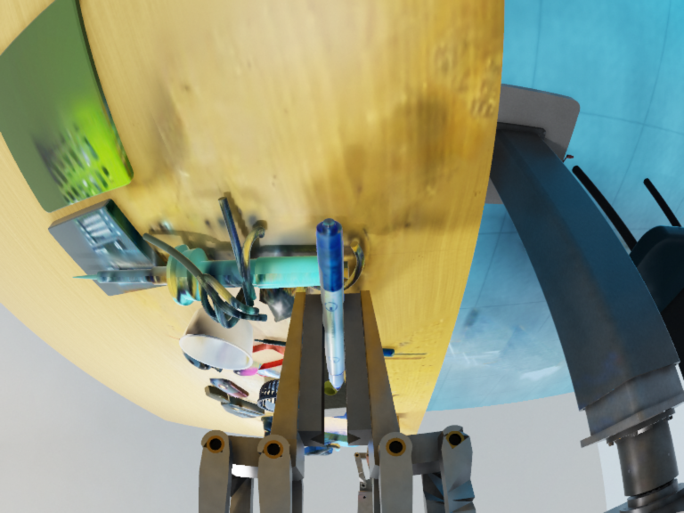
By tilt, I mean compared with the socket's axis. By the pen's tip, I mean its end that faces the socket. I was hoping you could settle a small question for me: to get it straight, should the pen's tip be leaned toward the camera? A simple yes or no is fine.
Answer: No
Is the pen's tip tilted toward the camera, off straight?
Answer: Yes.
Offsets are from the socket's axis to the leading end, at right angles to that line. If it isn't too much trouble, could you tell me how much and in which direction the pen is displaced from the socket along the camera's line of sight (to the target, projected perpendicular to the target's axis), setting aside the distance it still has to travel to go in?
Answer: 7 mm toward the camera
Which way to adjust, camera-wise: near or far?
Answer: Far.
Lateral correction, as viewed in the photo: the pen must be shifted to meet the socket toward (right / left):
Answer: Left
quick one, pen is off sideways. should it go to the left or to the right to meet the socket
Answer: to the left
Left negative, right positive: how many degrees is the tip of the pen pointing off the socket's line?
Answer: 10°
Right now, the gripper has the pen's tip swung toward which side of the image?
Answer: Right
